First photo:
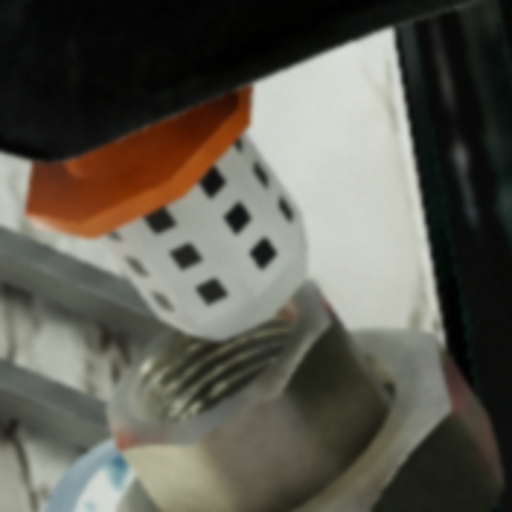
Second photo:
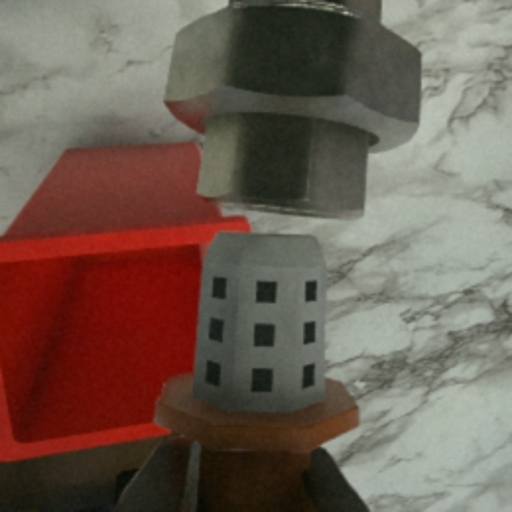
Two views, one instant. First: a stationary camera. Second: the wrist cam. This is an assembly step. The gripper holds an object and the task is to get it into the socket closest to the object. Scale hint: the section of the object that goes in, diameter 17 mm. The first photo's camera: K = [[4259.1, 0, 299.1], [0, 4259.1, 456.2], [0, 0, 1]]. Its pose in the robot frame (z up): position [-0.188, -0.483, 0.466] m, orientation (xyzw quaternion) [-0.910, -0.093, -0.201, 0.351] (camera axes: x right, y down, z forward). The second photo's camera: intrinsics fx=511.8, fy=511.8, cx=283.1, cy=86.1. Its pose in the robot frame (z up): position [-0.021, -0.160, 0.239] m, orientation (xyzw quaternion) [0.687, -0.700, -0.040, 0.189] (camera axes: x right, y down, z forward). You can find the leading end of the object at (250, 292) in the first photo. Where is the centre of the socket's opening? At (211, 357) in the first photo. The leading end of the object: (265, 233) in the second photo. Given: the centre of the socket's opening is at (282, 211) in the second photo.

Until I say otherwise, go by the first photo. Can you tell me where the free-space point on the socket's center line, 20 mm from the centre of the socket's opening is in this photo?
(112, 211)

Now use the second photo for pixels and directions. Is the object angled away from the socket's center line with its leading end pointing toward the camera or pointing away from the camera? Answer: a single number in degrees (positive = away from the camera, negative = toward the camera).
-0.9

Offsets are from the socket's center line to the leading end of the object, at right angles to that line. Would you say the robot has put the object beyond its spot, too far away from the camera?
No

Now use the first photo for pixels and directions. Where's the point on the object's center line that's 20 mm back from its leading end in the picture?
(148, 152)

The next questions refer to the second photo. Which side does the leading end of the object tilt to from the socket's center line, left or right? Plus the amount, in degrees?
left, 3.6°

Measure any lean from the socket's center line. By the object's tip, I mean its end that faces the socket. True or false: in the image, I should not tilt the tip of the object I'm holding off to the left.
True

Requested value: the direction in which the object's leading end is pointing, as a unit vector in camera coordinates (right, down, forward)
[0.04, -0.96, 0.27]

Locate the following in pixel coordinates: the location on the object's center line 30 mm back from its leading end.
(253, 472)

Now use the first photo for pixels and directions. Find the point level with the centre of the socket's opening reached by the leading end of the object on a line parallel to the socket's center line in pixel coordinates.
(267, 318)

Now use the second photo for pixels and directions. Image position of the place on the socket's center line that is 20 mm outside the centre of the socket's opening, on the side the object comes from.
(267, 348)

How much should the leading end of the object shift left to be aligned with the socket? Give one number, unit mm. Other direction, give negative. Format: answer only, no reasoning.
-2.1

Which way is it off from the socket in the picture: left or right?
Left

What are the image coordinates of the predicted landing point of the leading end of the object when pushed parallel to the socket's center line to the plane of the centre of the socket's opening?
(268, 207)

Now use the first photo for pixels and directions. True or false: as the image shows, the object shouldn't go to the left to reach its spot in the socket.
False

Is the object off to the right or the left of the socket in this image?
The right
